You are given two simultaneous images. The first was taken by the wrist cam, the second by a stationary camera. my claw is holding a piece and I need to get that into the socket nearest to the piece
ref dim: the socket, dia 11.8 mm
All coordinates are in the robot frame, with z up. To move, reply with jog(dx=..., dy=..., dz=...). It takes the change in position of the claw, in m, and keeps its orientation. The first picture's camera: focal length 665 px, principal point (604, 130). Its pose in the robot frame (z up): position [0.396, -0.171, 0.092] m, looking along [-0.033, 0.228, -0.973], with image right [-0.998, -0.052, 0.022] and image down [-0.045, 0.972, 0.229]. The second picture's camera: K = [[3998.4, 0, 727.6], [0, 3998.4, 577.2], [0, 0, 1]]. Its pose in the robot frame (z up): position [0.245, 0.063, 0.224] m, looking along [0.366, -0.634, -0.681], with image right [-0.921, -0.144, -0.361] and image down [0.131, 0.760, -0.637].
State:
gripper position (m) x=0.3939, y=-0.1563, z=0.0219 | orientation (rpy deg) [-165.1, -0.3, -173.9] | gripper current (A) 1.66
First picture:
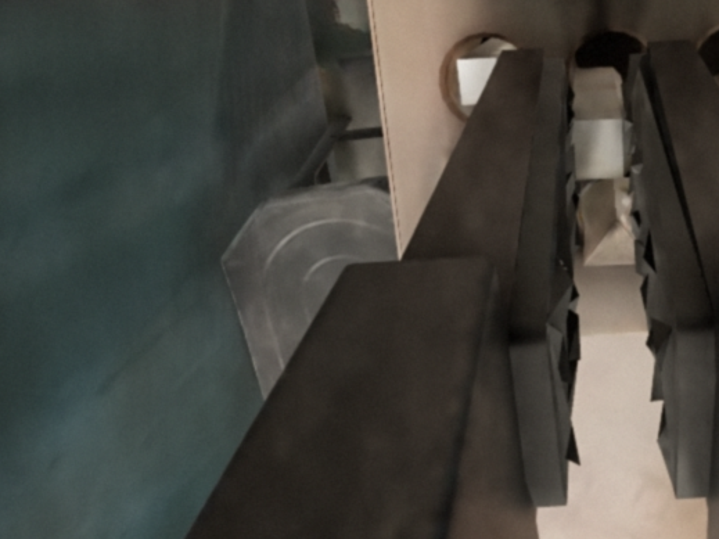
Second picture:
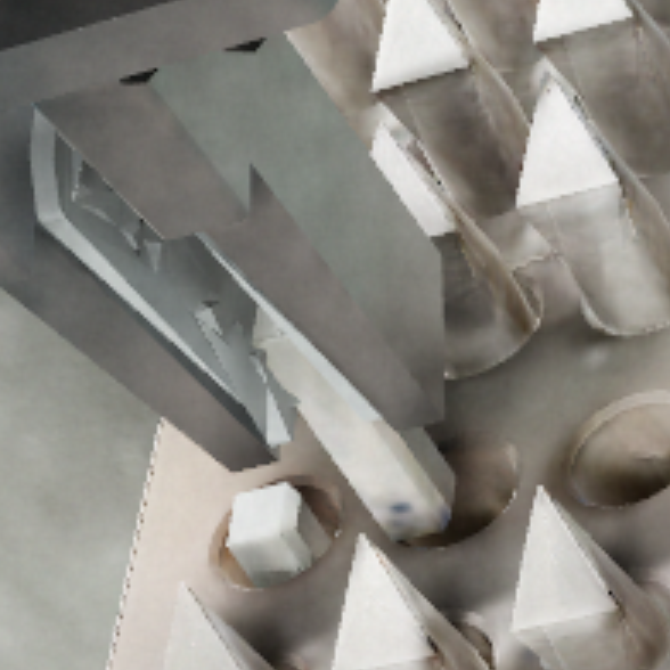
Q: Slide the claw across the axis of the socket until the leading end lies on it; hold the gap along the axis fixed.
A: jog(dx=-0.0018, dy=-0.0019, dz=0.0000)
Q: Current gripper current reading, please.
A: 1.66 A
